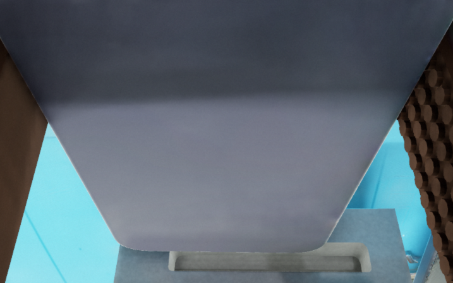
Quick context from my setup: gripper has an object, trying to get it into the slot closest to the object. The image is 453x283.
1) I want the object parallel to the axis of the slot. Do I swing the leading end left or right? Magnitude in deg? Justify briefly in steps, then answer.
Leading end at [220, 240]
50 mm back along its center line: [219, 172]
If it were straight, that would be at [209, 166]
The difference has a component of 10.2 px right
At about 3.68 px/mm, that's 10.2 / 3.68 = 2.8 mm
Its rear end leans asin(2.8 / 50) = 3° that way, so its leading end points left
Answer: Right, 3°
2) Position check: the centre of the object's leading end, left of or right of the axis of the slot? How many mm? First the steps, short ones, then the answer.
Leading end at [220, 240], slot at [267, 256]
Gap along the axis ≈ 6.6 mm
Pushed straight in, it lands at [221, 247]
Its miss has a component of 45.7 px left
Scale that way ≈ 2.65 px/mm
Offset = 45.7 / 2.65 = 17.2 mm
Answer: Left, 17.2 mm
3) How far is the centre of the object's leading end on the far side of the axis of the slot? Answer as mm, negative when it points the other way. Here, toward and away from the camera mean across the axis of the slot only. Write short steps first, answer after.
Leading end at [220, 240], slot at [267, 256]
Gap along the axis ≈ 6.6 mm
Pushed straight in, it lands at [221, 247]
Its miss has a component of 10.0 px away from the camera
Scale that way ≈ 2.53 px/mm
Offset = 10.0 / 2.53 = 4.0 mm
Answer: 4.0
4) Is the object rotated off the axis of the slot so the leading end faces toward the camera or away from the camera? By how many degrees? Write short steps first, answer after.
If it were straight, the object would be seen about 24° from end-on
It's seen about 21° from end-on
Its rear end leans 24 - 21 = 3° toward the camera, so its leading end points away from the camera
Answer: Away, 3°
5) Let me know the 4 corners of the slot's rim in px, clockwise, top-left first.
[170, 242], [366, 242], [372, 272], [167, 270]
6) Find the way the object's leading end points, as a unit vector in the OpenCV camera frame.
[0.02, 0.55, 0.84]
